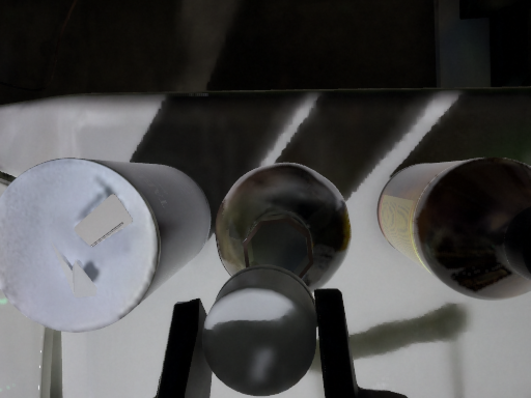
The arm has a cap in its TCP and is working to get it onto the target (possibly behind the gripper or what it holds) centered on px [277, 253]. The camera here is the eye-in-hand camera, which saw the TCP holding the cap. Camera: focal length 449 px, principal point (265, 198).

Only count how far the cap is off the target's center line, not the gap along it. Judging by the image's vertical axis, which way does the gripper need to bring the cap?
Up
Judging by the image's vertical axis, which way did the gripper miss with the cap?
Down
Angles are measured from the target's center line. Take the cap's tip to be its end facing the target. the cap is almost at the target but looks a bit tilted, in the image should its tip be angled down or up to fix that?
its tip should be angled down.
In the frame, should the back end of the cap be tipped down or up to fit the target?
up
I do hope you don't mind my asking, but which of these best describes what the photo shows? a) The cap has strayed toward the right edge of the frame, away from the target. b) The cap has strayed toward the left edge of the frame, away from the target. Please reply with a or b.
b
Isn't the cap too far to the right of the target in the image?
No
